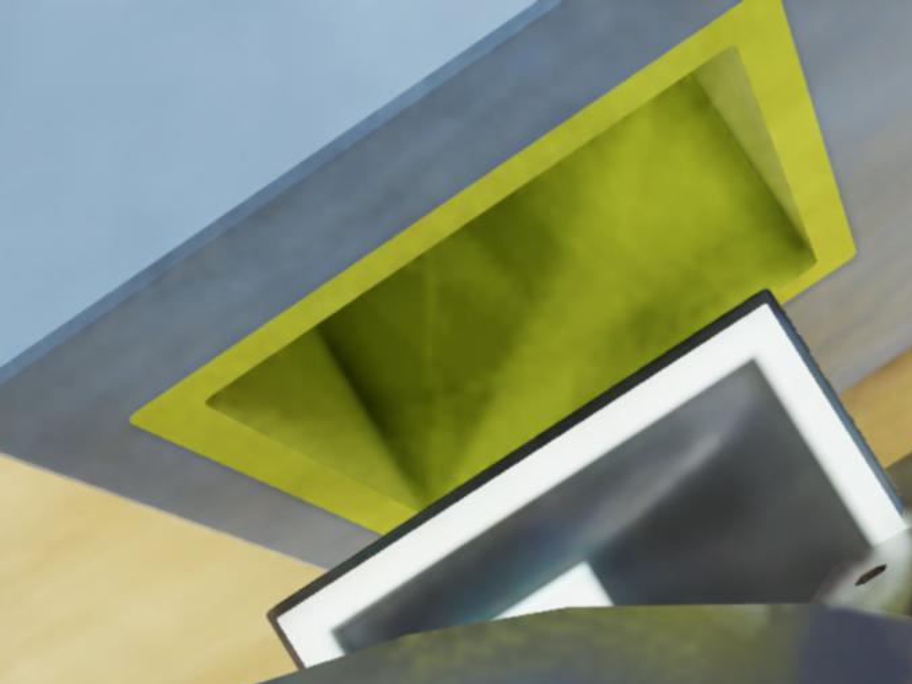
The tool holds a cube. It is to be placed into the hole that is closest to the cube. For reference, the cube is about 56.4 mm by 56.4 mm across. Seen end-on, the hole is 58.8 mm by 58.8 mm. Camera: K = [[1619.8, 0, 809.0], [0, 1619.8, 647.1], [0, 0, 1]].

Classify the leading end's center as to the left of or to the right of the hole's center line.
Left

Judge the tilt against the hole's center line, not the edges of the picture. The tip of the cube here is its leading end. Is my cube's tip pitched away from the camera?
No.

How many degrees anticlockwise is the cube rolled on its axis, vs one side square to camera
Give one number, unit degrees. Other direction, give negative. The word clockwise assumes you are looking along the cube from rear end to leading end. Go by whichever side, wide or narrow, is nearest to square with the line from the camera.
8

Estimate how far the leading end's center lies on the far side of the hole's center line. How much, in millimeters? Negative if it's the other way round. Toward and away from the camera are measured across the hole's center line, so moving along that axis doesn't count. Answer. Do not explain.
3.9

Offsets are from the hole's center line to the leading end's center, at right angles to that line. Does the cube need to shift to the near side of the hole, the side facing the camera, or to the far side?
near

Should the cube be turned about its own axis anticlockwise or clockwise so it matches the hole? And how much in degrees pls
Clockwise, 1°
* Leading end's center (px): (576, 476)
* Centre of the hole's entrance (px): (557, 322)
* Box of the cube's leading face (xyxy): [259, 282, 813, 613]
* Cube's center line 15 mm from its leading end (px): (649, 592)
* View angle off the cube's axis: 79°
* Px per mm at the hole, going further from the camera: 3.8
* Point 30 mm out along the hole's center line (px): (700, 549)
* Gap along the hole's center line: 14.7 mm
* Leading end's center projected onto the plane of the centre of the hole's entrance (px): (509, 368)
